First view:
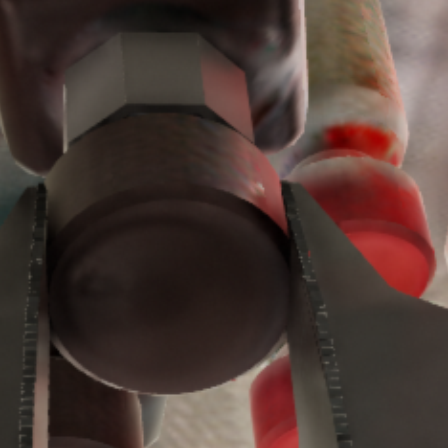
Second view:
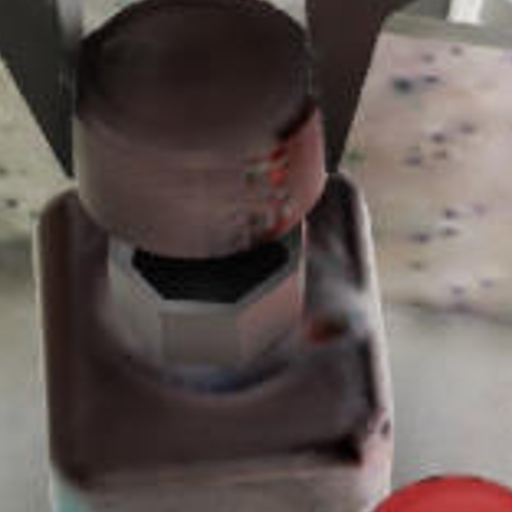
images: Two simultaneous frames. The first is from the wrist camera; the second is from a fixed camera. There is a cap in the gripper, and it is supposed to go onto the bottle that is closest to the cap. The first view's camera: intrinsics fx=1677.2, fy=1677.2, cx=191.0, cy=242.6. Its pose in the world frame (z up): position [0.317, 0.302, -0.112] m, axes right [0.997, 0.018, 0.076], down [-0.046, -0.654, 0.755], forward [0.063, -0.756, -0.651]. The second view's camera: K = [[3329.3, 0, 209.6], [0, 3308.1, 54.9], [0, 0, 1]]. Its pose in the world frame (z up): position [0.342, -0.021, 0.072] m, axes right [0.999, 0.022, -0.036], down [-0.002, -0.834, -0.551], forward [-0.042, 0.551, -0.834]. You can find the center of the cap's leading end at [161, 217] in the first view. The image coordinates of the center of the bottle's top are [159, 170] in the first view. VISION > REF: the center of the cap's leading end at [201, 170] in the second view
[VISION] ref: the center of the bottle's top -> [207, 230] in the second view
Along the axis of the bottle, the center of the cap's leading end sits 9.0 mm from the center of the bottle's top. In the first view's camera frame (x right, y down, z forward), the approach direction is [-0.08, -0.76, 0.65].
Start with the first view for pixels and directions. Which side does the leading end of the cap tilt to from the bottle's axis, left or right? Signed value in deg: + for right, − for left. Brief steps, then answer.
Leading end at [161, 217]
10 mm back along its center line: [165, 271]
If it were straight, that would be at [167, 288]
The difference has a component of 0.7 px left
At about 9.56 px/mm, that's 0.7 / 9.56 = 0.1 mm
Its tail end leans asin(0.1 / 10) = 1° that way, so its leading end points right
Answer: 1

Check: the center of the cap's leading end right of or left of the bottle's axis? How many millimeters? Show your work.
Leading end at [161, 217], bottle at [159, 170]
Gap along the axis ≈ 9.0 mm
Pushed straight on, it lands at [156, 157]
Its miss has a component of 1.6 px left
Scale that way ≈ 8.85 px/mm
Offset = 1.6 / 8.85 = 0.2 mm
Answer: Left, 0.2 mm

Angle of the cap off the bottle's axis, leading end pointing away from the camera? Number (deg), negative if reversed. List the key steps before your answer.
If it were straight, the cap would be seen about 48° from end-on
It's seen about 35° from end-on
Its tail end leans 48 - 35 = 13° toward the camera, so its leading end points away from the camera
Answer: 13

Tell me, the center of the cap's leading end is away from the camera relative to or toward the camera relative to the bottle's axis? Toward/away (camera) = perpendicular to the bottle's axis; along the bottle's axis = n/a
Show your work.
The first view: leading end at [161, 217], bottle at [159, 170]
The second view: leading end at [201, 170], bottle at [207, 230]
Let g be the gap along the axis, d the offset away from the first view's camera, and s the offset to the right in the first view
s ≈ -0.2 mm
In the first view it looks 5.1 mm out along the axis: 0.73 g + 0.68 d = 5.1
In the second view it looks 6.5 mm out along the axis: 0.51 g - 0.86 d - 0.02 s = 6.5
Solving: g = 9.0 mm, d = -2.2 mm
Answer: Toward
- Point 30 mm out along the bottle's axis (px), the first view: [178, 385]
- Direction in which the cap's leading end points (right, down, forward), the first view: [-0.06, -0.58, 0.81]
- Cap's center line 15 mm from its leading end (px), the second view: [193, 69]
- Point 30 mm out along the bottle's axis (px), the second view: [196, 81]
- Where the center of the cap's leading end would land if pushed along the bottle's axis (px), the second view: [204, 212]
